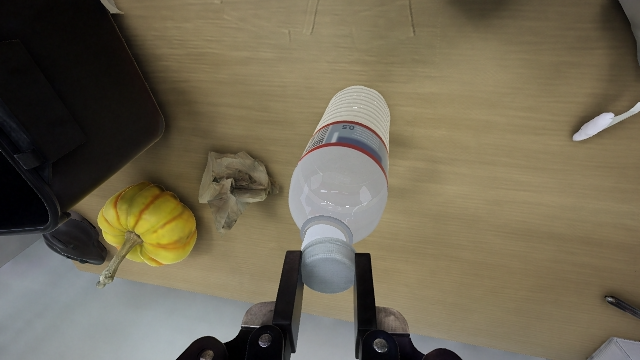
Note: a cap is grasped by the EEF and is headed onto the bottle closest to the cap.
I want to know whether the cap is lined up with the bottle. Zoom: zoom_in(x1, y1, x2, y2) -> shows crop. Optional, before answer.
zoom_in(290, 180, 410, 300)
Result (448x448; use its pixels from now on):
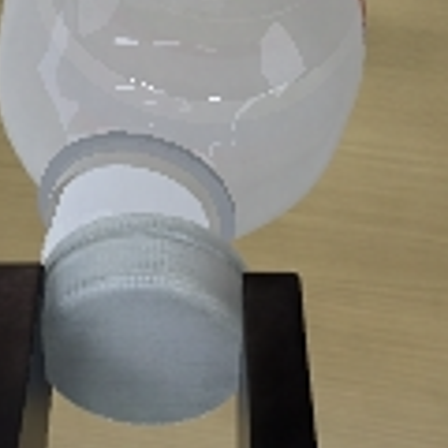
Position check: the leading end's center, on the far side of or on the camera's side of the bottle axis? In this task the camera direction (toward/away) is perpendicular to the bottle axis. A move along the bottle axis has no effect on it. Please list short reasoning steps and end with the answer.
Leading end at [146, 290], bottle at [120, 270]
Gap along the axis ≈ 4.8 mm
Pushed straight on, it lands at [152, 263]
Its miss has a component of 15.3 px towards the camera
Scale that way ≈ 5.01 px/mm
Offset = 15.3 / 5.01 = 3.1 mm
So: Camera's side
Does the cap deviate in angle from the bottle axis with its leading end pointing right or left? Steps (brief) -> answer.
Leading end at [146, 290]
10 mm back along its center line: [142, 351]
If it were straight, that would be at [132, 351]
The difference has a component of 10.2 px right
At about 8.07 px/mm, that's 10.2 / 8.07 = 1.3 mm
Its tail end leans asin(1.3 / 10) = 7° that way, so its leading end points left
So: Left
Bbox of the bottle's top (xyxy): [42, 210, 200, 325]
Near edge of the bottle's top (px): [133, 214]
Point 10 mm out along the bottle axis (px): [105, 327]
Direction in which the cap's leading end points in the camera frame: [0.07, -0.54, 0.84]
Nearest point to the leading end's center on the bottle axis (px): [113, 297]
